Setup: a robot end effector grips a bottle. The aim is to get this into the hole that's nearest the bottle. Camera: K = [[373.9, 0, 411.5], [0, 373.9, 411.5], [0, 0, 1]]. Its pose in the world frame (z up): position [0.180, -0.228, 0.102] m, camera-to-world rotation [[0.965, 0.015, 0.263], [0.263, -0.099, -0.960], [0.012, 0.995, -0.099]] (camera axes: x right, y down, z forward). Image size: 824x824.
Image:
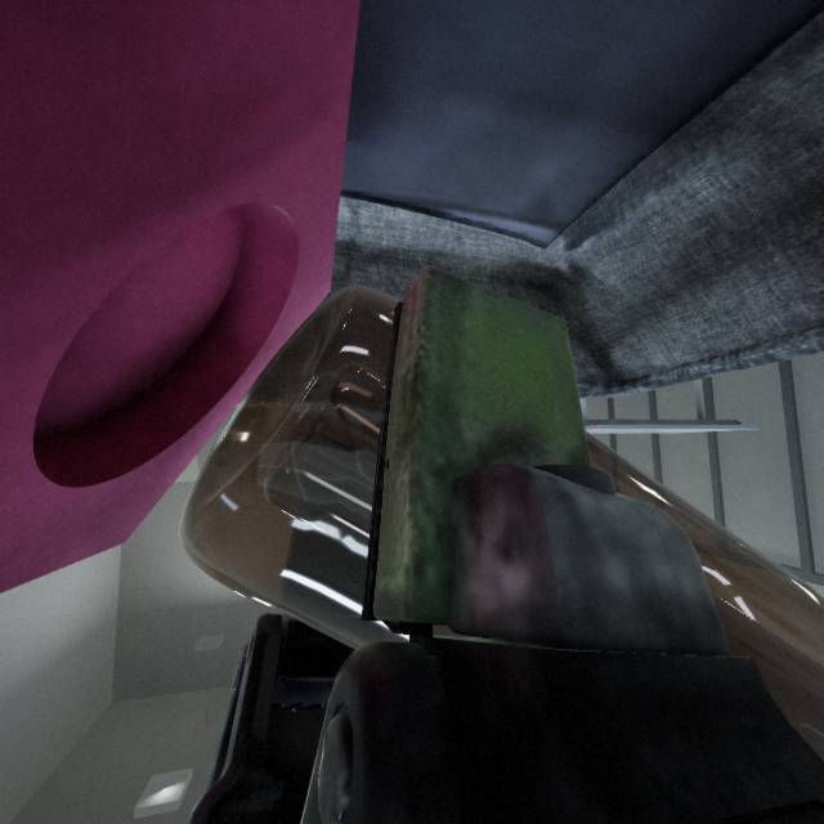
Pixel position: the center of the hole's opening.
(202, 351)
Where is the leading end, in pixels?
(272, 403)
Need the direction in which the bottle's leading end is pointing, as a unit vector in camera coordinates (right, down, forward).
[-0.83, -0.54, -0.16]
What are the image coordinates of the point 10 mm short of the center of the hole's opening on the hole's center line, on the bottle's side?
(252, 385)
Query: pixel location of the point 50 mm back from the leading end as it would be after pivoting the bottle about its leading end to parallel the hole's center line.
(501, 558)
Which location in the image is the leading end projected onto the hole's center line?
(276, 402)
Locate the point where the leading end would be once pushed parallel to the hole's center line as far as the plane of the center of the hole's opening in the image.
(194, 350)
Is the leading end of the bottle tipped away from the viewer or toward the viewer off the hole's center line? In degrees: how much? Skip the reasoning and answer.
Toward, 1°
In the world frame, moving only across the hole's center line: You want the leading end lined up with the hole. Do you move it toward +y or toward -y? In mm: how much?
-y, 2.8 mm
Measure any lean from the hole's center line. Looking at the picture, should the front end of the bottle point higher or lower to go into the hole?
higher
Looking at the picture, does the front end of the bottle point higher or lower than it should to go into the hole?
lower
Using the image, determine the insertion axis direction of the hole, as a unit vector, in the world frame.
[-0.82, -0.03, -0.57]
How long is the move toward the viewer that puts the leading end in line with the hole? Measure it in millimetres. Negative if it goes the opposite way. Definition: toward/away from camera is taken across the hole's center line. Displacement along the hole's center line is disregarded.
-2.8
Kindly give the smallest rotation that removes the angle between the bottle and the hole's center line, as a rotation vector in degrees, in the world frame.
[0, -3, 1]
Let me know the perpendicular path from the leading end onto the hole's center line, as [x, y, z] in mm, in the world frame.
[0.4, -2.8, -0.5]
